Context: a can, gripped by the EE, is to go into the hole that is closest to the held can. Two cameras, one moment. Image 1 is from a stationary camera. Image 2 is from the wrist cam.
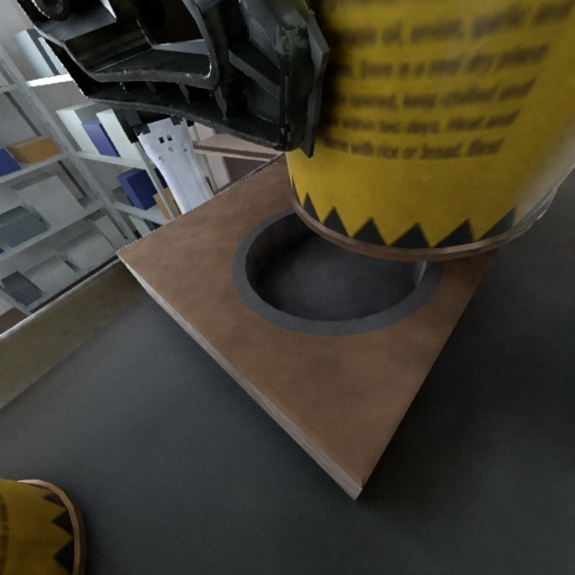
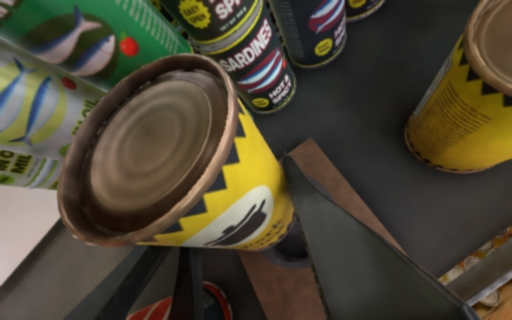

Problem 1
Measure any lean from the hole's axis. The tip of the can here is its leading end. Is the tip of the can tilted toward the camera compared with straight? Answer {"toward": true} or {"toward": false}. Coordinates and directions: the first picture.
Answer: {"toward": false}
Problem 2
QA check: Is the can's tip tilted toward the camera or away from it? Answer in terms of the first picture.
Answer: The tip is tilted 10° away from the camera.
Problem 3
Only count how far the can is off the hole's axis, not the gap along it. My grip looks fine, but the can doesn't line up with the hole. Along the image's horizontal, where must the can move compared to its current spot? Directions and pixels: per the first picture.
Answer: To the left of it.
